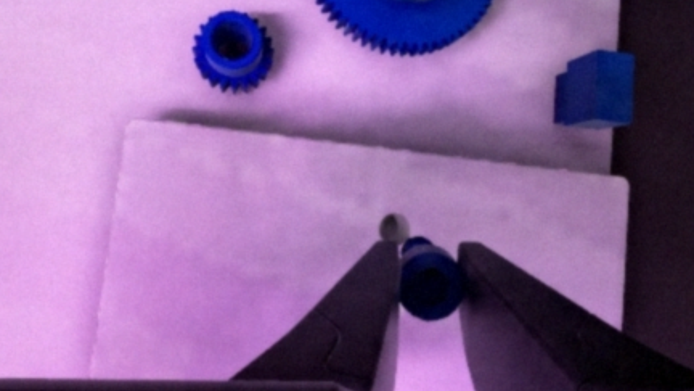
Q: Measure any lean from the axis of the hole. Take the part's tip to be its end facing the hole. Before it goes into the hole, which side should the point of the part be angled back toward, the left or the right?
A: It should be angled back toward the left.
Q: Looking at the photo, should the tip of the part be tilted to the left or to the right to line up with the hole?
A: To the left.
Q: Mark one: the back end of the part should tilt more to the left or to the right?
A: right
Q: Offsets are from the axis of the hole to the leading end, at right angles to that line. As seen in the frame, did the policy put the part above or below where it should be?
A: Below
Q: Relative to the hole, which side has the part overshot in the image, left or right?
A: Left
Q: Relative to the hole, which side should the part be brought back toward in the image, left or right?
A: Right
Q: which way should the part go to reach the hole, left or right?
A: right
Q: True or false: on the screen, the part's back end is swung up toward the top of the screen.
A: False
